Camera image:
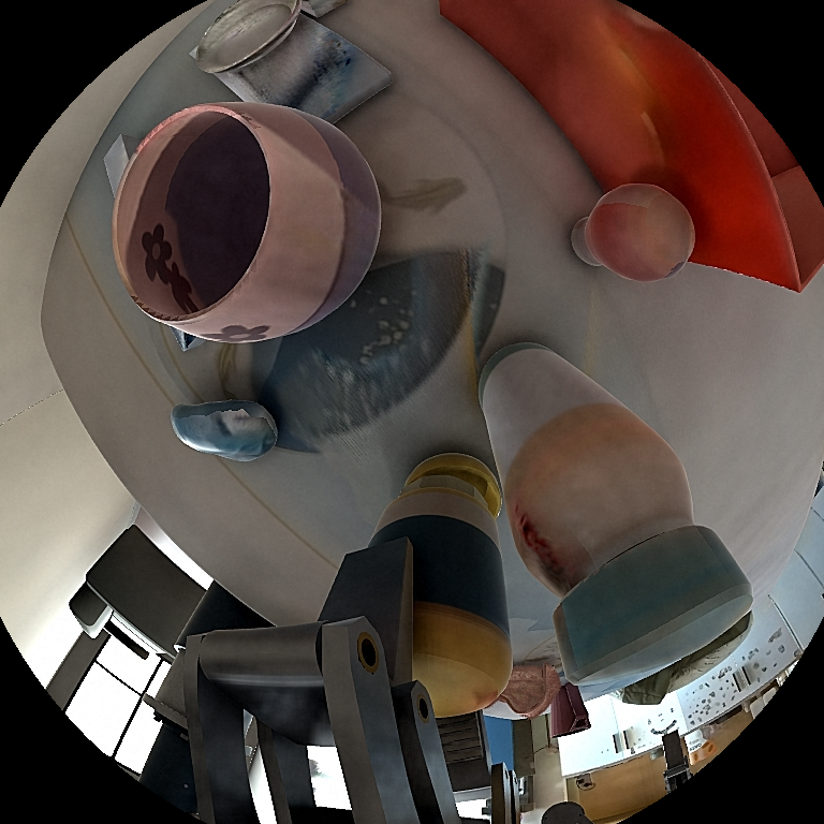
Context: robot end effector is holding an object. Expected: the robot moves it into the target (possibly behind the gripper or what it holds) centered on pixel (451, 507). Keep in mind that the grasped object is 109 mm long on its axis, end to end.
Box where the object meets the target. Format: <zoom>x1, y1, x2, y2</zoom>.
<zoom>180, 440, 520, 780</zoom>
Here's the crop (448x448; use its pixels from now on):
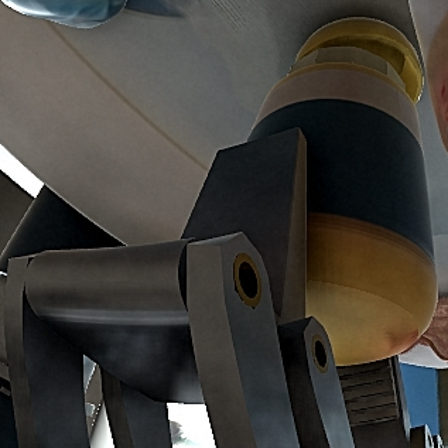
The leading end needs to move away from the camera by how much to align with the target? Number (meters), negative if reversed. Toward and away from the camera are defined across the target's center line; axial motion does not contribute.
+0.0045
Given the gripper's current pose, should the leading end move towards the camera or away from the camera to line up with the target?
away
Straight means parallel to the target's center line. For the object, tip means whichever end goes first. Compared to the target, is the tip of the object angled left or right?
Right.
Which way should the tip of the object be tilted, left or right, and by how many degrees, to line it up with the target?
Left, 4 degrees
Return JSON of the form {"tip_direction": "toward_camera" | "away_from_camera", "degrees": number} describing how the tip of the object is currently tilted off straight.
{"tip_direction": "away_from_camera", "degrees": 8}
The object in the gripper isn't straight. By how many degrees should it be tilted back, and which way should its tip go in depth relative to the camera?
8°, tip toward the camera
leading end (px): (343, 99)
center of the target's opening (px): (357, 88)
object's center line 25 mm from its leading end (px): (338, 135)
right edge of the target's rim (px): (418, 86)
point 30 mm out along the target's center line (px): (358, 135)
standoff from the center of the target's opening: 0.0126 m
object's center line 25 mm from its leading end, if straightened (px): (342, 142)
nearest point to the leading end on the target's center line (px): (357, 107)
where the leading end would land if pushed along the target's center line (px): (343, 81)
